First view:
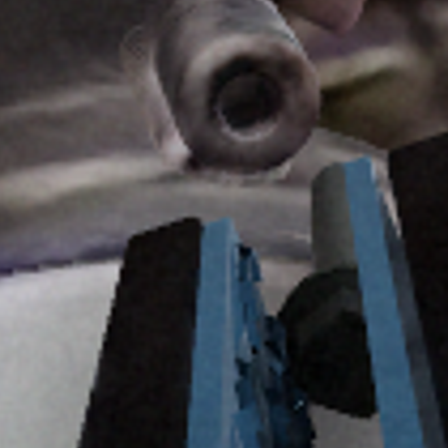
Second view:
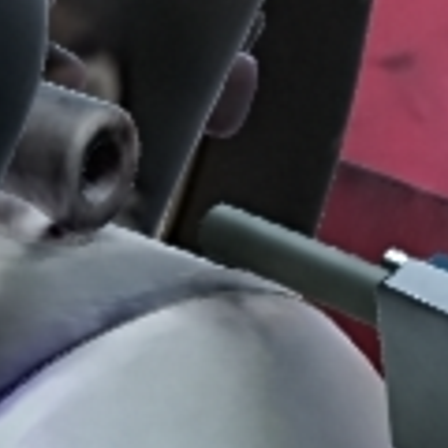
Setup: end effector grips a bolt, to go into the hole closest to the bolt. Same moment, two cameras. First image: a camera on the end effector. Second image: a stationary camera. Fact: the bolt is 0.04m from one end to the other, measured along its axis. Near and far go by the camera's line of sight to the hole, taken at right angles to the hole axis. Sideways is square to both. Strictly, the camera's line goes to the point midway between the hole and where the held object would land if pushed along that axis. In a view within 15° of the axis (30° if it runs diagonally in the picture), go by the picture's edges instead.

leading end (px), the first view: [341, 189]
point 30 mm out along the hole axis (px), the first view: [306, 232]
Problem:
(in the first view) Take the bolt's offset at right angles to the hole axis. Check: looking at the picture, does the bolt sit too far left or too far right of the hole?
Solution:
Too far right
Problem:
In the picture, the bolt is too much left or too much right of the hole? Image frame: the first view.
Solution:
Too much right
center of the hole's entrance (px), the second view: [102, 172]
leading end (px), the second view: [214, 228]
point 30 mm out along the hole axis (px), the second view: [334, 261]
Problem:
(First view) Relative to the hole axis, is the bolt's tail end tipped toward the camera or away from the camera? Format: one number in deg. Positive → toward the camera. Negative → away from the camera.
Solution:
8
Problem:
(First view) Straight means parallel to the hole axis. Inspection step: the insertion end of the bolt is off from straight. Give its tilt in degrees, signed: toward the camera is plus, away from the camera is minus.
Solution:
-8°
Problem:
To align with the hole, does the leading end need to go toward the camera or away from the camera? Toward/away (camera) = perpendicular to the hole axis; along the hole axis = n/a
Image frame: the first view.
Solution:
toward
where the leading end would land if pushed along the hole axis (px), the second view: [135, 198]
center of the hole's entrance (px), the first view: [249, 106]
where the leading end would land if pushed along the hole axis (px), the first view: [318, 147]
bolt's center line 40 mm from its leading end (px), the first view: [355, 367]
